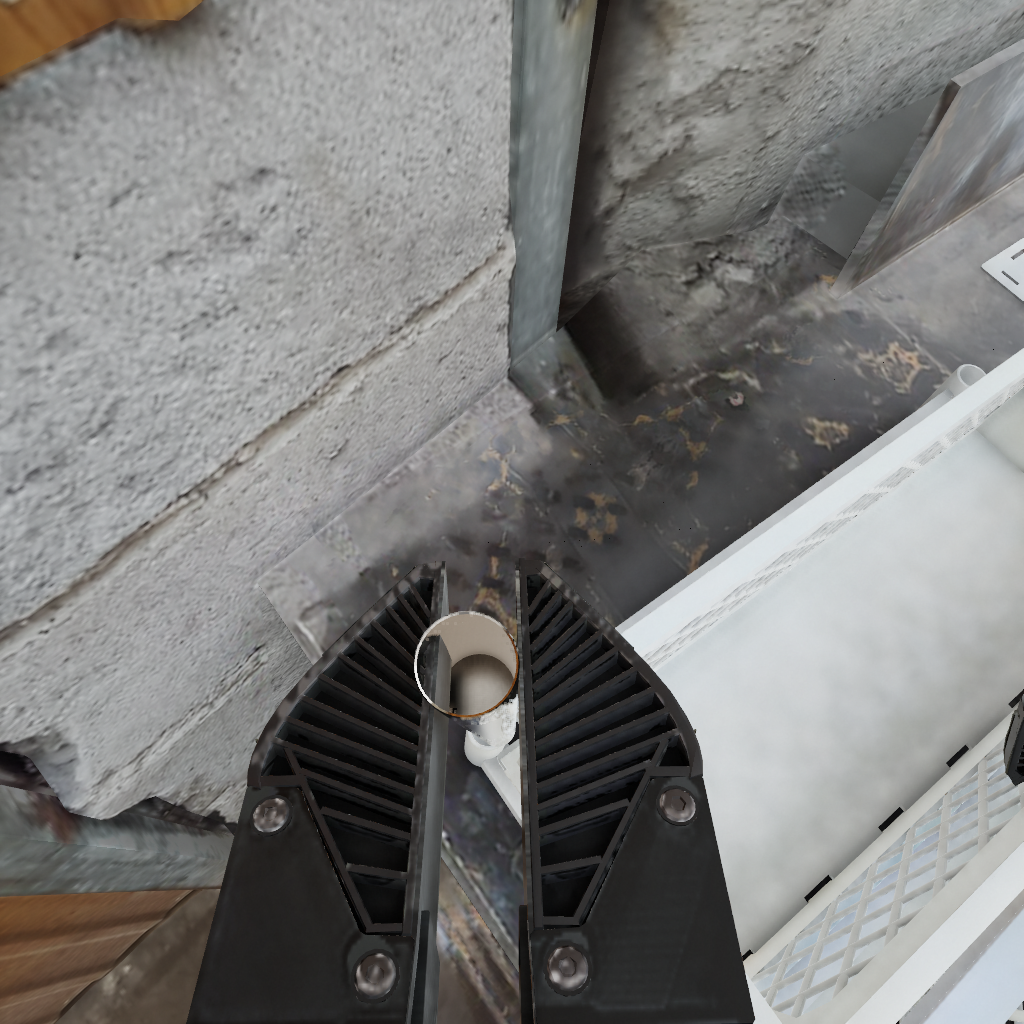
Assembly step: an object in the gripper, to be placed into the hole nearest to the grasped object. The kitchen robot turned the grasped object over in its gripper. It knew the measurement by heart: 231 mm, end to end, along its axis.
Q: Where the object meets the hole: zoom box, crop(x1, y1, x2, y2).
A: crop(440, 660, 560, 780)
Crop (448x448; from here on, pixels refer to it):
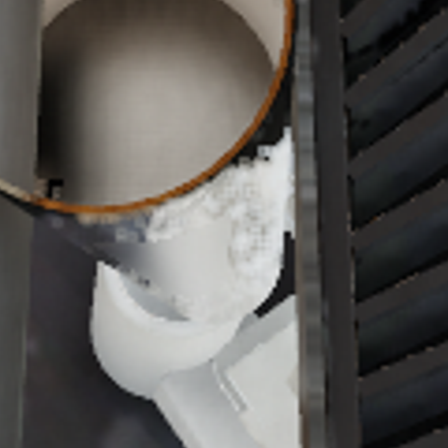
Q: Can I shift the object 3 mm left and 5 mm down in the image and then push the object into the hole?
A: No. That move goes the wrong way. Tilt the object's tail end 4 degrees right and 8 degrees up in the image, pivoting on its leading end. Shift the object 3 mm left and 5 mm up in the image. Then guide it straight in.
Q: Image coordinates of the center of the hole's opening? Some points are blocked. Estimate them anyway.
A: (180, 255)
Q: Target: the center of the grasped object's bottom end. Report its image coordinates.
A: (215, 253)
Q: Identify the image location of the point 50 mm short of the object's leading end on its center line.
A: (205, 233)
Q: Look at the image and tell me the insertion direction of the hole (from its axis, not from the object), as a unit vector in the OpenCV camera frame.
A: [-0.08, 0.45, 0.89]
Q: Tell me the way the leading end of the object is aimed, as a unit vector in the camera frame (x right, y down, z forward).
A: [0.00, 0.31, 0.95]
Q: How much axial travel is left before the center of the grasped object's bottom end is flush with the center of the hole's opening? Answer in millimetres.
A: Can't tell exactly from nearly end-on: about 24 to 62 mm. A side view would settle it.
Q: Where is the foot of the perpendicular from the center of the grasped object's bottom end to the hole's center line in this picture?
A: (192, 207)
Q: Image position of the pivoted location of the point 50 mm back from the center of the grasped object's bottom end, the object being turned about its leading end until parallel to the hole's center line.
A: (244, 157)
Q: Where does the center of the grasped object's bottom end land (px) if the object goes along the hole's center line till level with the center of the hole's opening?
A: (201, 298)
